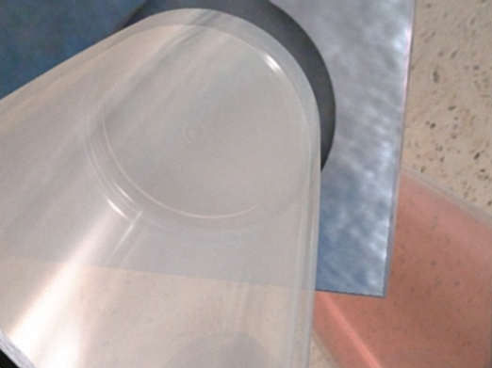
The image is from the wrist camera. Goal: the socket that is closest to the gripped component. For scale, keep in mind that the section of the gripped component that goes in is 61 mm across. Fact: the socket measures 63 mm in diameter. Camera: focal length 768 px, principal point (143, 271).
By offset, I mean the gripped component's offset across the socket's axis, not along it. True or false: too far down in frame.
True

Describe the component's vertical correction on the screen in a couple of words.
Move it up

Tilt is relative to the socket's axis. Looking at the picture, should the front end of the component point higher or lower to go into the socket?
lower

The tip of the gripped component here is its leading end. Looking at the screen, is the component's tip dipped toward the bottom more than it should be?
No

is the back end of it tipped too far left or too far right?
right

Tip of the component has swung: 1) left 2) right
1
